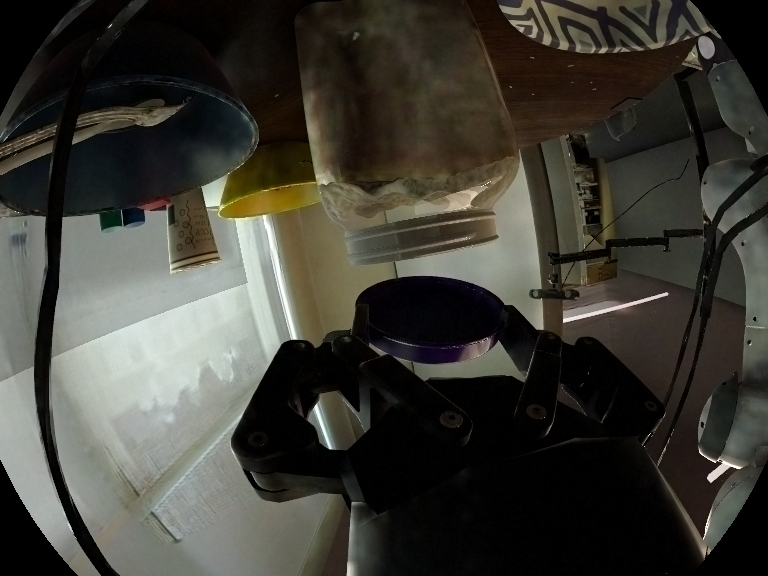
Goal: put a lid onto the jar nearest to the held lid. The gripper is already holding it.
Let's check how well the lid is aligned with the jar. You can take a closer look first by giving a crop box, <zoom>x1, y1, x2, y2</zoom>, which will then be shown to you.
<zoom>340, 140, 630, 430</zoom>
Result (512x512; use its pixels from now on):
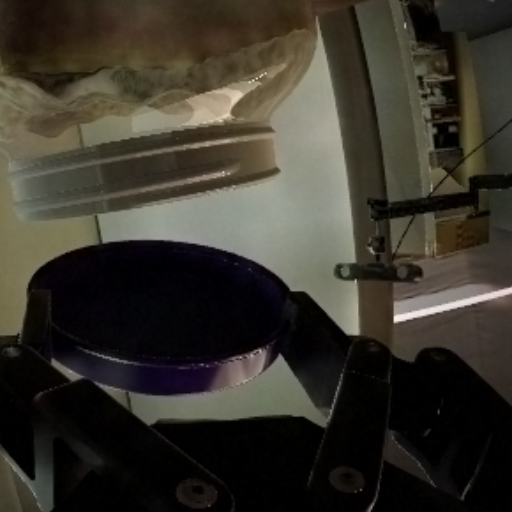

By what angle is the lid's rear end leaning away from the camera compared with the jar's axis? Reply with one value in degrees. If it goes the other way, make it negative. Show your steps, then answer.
Leading end at (162, 285)
10 mm back along its center line: (160, 311)
If it were straight, that would be at (166, 312)
The difference has a component of 1.6 px away from the camera
At about 0.84 px/mm, that's 1.6 / 0.84 = 1.9 mm
Its rear end leans asin(1.9 / 10) = 11° that way, so its leading end points toward the camera
=> 11

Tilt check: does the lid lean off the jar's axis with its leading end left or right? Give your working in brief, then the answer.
Leading end at (162, 285)
10 mm back along its center line: (160, 311)
If it were straight, that would be at (166, 312)
The difference has a component of 5.5 px left
At about 2.79 px/mm, that's 5.5 / 2.79 = 2.0 mm
Its rear end leans asin(2.0 / 10) = 12° that way, so its leading end points right
=> Right

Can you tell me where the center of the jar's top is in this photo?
(147, 196)

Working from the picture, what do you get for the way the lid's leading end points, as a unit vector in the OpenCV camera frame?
[0.00, -0.92, -0.38]

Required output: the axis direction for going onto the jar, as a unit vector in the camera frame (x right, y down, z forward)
[-0.18, -0.97, -0.18]

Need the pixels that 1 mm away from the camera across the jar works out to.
0.2

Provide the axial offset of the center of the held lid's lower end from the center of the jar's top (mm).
32.1 mm

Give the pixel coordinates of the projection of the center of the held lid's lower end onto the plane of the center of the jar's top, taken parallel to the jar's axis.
(148, 195)
